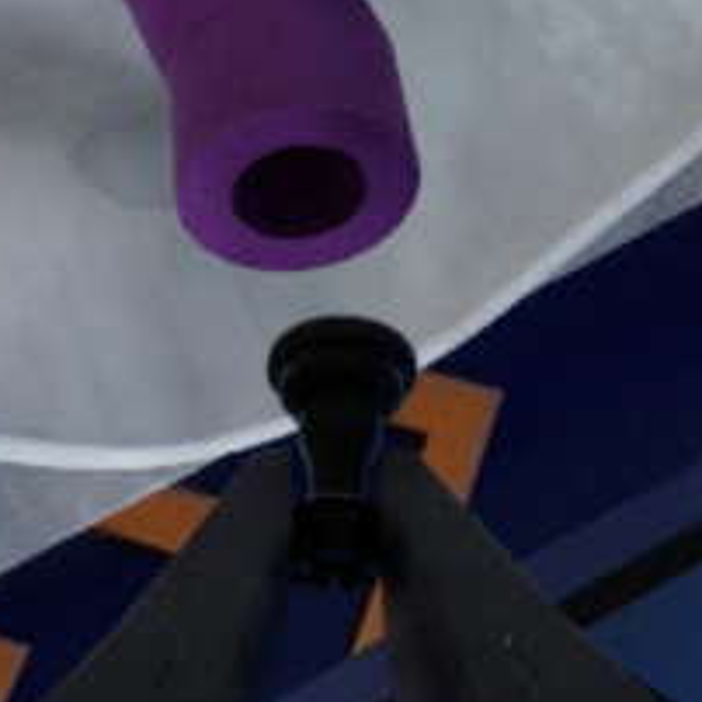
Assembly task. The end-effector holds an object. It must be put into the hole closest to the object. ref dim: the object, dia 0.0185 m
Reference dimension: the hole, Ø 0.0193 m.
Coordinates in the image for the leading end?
[342, 356]

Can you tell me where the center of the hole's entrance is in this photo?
[299, 193]

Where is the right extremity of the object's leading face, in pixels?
[417, 353]

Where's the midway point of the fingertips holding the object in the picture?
[345, 472]

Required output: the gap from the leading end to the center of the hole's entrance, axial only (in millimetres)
31.5 mm

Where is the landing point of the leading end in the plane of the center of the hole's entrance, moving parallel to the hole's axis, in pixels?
[313, 169]

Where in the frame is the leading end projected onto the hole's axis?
[326, 380]

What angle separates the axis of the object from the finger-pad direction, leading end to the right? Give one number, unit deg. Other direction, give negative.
2

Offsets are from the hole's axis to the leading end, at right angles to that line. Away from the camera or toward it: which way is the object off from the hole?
toward

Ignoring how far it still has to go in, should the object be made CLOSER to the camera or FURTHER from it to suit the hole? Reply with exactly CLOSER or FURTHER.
FURTHER

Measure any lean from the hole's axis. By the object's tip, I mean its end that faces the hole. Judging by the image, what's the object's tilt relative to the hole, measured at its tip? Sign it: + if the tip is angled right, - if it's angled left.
9°

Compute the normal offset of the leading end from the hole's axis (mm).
5.0 mm

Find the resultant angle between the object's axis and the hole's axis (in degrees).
9°
